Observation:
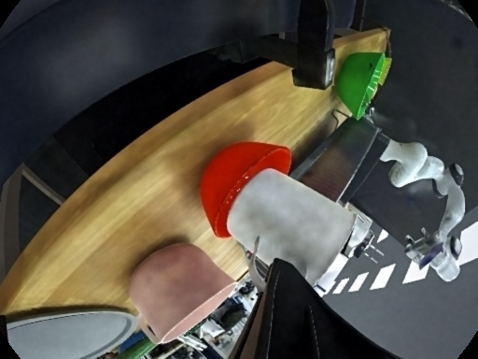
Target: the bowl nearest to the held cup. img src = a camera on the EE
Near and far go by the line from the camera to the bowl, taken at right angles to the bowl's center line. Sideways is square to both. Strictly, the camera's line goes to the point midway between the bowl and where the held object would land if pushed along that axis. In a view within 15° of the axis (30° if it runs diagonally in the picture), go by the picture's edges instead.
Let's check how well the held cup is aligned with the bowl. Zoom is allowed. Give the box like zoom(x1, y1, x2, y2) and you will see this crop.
zoom(130, 30, 390, 290)
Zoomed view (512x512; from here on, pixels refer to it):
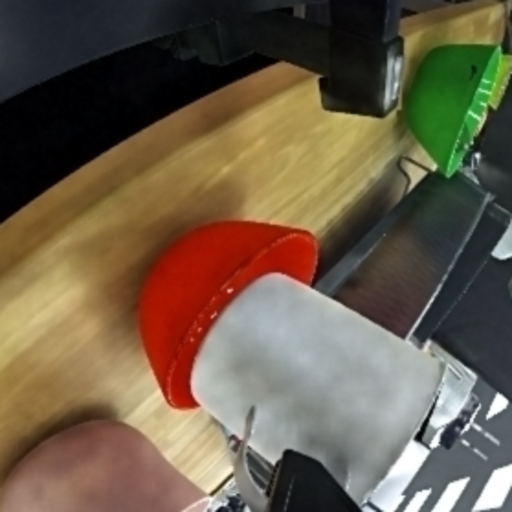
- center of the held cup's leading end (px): [240, 338]
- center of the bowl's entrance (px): [249, 327]
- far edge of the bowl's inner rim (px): [269, 345]
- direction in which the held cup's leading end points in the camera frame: [-0.74, -0.47, 0.48]
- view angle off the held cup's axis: 68°
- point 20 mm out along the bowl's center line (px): [279, 352]
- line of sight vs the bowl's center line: 71°
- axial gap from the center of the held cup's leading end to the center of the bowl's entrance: 7.5 mm
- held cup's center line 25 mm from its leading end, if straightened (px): [283, 373]
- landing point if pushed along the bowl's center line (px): [228, 327]
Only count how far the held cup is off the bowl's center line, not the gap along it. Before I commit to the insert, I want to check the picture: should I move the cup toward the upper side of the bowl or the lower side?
Move it toward the upper side in the picture.
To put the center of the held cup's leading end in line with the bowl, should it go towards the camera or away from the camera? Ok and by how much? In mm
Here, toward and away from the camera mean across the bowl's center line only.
Can't tell exactly from this view: somewhere between 15.0 mm away and 27.0 mm away. I'd look again from closer, or from another side.
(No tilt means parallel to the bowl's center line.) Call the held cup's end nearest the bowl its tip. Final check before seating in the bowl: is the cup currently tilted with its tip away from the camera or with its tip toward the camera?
It is tilted with its tip 3° away from the camera.
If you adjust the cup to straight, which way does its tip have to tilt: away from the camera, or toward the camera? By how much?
Toward the camera, 3 degrees
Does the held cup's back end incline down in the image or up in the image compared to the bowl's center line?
up
